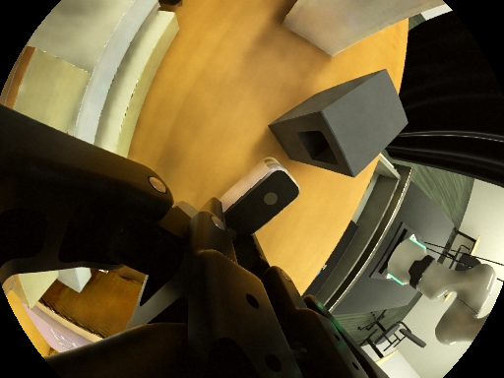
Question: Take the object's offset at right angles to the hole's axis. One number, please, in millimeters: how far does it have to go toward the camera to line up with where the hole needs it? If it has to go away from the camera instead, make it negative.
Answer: -2 mm
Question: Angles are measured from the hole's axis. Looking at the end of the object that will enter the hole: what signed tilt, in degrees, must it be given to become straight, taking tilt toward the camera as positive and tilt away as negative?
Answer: -11°
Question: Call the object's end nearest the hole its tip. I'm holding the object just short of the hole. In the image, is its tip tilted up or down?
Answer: Up
